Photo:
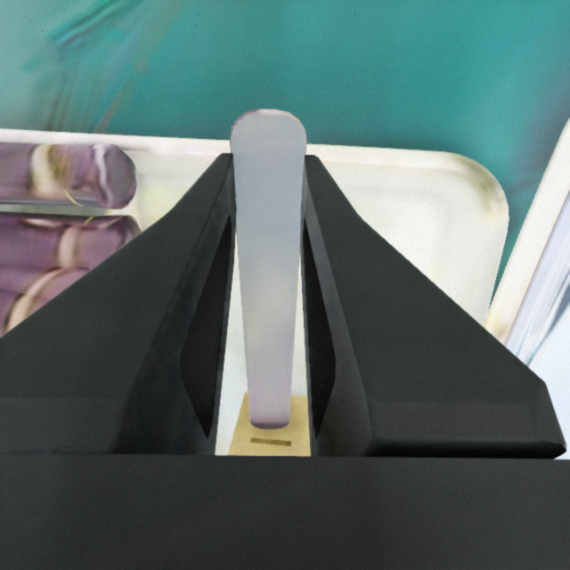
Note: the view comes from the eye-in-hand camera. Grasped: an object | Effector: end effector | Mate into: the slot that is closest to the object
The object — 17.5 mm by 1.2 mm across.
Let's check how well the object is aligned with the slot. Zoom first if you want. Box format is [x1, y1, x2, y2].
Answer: [200, 310, 370, 480]
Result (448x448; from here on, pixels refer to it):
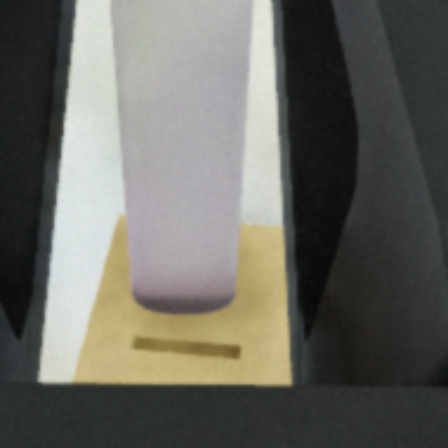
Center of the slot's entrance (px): [185, 347]
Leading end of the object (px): [183, 311]
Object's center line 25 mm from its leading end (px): [183, 238]
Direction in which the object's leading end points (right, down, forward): [-0.02, 0.69, 0.72]
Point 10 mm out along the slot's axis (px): [180, 312]
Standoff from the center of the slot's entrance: 1.9 mm
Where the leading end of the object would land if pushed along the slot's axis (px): [184, 318]
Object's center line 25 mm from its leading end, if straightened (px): [169, 218]
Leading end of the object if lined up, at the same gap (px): [184, 341]

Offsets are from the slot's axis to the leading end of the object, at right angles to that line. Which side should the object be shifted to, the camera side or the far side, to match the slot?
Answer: The camera side, 5.7 mm.

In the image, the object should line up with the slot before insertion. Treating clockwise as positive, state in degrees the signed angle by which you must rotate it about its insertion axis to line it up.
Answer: +8°

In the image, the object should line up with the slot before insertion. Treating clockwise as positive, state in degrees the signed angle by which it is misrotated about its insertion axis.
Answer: -8°

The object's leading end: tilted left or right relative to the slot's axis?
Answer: Left

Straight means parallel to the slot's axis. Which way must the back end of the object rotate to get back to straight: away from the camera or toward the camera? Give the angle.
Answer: Away from the camera, 9°

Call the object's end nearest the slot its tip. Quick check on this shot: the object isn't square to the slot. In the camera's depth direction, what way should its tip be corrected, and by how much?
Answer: Toward the camera, 9°
